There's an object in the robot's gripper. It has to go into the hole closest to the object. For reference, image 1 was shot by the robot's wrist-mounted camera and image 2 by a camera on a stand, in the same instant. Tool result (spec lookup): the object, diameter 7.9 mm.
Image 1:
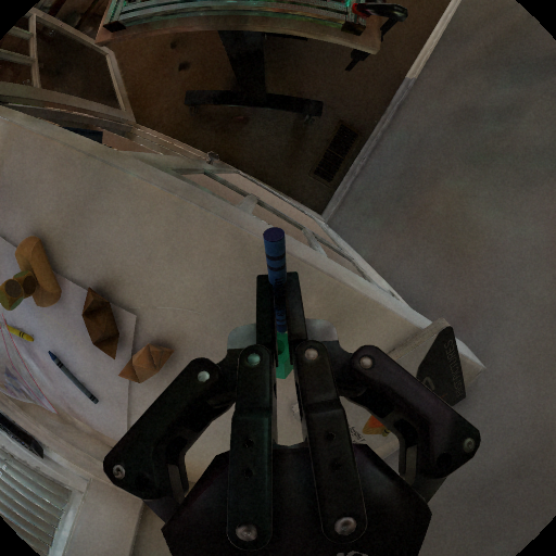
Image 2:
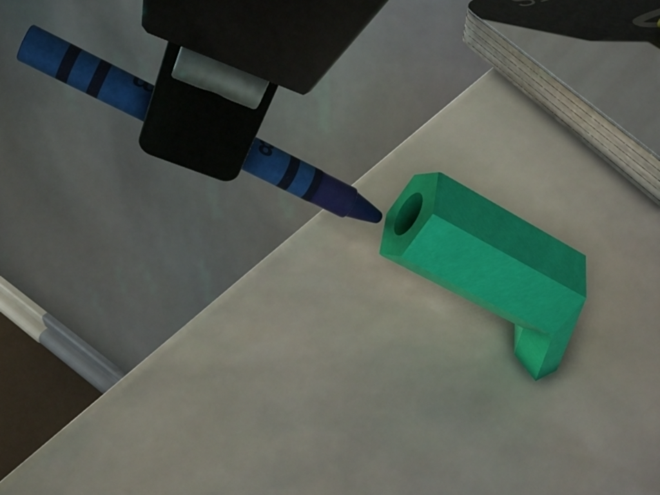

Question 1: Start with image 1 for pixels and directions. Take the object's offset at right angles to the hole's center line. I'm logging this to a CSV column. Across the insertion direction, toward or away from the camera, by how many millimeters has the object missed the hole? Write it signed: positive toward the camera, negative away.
-8.4

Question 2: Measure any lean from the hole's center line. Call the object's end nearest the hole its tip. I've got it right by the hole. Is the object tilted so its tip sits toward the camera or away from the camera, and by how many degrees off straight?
Tip toward the camera, 1.6°

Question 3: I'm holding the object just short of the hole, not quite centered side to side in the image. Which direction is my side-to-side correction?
Leftward.
